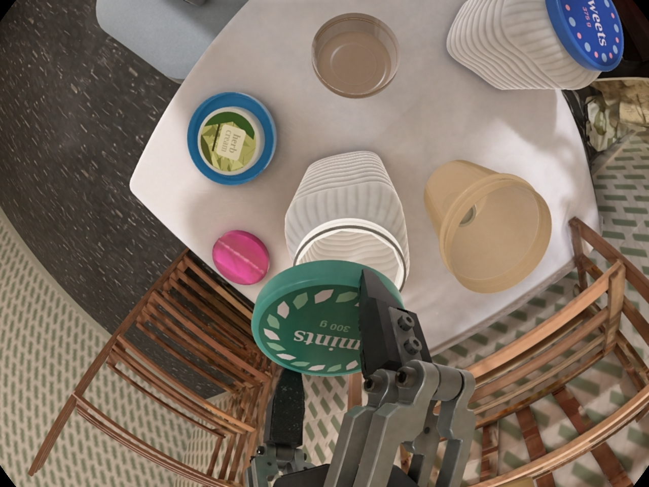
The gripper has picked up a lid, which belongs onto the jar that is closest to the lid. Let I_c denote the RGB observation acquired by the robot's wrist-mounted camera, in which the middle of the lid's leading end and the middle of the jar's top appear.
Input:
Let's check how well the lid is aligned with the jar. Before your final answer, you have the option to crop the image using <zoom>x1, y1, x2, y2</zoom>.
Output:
<zoom>190, 150, 460, 420</zoom>
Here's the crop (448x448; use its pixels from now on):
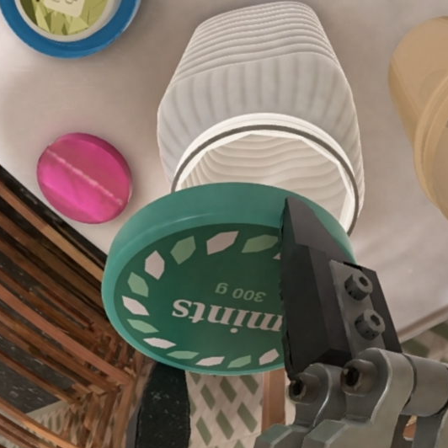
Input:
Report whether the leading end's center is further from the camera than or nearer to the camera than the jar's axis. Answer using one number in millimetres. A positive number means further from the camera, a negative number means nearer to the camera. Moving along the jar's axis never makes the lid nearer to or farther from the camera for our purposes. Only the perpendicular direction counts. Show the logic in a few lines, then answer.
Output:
Leading end at (231, 283), jar at (264, 212)
Gap along the axis ≈ 50.1 mm
Pushed straight on, it lands at (238, 202)
Its miss has a component of 9.2 px nearer to the camera
Scale that way ≈ 1.83 px/mm
Offset = 9.2 / 1.83 = 5.0 mm
Answer: -5.0
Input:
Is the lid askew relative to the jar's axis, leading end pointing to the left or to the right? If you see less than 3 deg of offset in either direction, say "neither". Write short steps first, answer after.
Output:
Leading end at (231, 283)
10 mm back along its center line: (231, 305)
If it were straight, that would be at (229, 304)
The difference has a component of 2.5 px to the right
At about 2.98 px/mm, that's 2.5 / 2.98 = 0.8 mm
Its tail end leans asin(0.8 / 10) = 5° that way, so its leading end points to the left
Answer: Left
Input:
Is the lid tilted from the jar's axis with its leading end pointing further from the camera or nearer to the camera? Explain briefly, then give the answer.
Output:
If it were straight, the lid would be seen about 46° from end-on
It's seen about 48° from end-on
Its tail end leans 48 - 46 = 2° further from the camera, so its leading end points nearer to the camera
Answer: Nearer
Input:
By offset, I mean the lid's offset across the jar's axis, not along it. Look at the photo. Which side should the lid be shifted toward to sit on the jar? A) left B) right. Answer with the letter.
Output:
B
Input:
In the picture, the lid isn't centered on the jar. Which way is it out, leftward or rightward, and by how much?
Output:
Leftward, 11.5 mm
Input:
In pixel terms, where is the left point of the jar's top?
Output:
(168, 207)
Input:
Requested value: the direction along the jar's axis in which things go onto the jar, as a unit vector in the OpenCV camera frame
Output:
[0.08, -0.49, 0.87]
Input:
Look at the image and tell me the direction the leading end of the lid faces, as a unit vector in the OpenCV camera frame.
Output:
[0.00, -0.53, 0.85]
